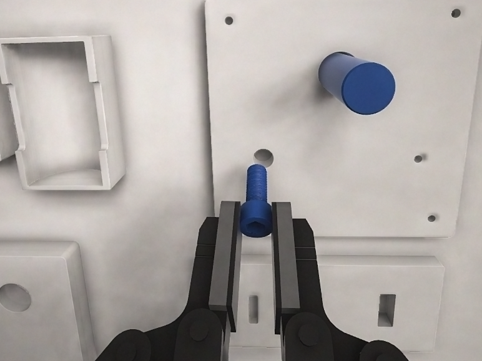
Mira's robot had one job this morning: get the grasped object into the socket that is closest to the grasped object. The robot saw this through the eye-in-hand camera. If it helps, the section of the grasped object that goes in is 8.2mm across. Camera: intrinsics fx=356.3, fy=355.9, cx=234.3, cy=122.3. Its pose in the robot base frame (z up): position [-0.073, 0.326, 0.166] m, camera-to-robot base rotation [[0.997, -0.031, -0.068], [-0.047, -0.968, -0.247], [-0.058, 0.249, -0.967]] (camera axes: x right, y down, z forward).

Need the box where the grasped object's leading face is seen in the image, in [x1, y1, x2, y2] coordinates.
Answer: [247, 164, 266, 177]

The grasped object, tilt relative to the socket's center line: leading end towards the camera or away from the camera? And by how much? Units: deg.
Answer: 24 deg towards

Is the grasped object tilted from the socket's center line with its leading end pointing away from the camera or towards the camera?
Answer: Towards

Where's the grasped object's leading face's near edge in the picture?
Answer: [256, 164]

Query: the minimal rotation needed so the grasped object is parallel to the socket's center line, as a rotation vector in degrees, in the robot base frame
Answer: [-24, 2, 0]

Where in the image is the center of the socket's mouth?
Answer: [263, 158]

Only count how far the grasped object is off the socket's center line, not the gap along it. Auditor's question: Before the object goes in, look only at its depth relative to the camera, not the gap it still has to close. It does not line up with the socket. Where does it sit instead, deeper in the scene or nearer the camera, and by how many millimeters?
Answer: Deeper in the scene, 1.6 mm

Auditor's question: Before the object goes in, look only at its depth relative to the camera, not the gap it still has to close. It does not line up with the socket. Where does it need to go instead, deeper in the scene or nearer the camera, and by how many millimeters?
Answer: Nearer the camera, 1.6 mm

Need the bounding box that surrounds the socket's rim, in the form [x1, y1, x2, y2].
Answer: [253, 149, 273, 168]

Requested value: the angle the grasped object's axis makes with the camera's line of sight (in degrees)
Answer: 47

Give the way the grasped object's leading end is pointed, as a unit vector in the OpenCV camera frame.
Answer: [0.06, -0.63, 0.78]

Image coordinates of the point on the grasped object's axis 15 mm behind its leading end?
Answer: [256, 199]

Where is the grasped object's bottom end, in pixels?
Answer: [257, 171]

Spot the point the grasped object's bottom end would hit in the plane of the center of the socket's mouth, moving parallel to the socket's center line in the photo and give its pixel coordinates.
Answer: [256, 162]
